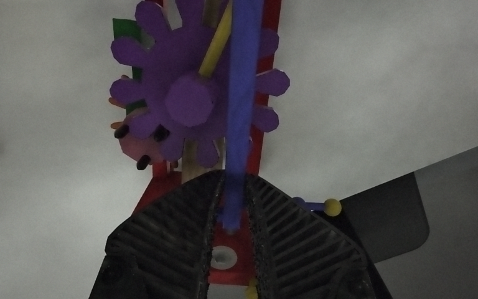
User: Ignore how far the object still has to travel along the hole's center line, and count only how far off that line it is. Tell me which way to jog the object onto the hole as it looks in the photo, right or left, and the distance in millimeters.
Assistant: Left, 3.2 millimeters

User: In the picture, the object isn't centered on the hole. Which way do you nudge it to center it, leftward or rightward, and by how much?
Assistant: Leftward, 3.2 mm

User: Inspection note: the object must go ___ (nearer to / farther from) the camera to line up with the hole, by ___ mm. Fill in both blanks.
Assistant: Nearer to, 7.8 mm

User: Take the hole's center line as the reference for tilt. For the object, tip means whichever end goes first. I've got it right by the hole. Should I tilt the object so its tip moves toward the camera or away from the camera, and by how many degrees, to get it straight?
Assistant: Tip toward the camera, 14.0°

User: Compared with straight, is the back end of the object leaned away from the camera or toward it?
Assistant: Toward the camera

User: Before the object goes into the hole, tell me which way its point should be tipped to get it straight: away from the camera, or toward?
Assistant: Toward
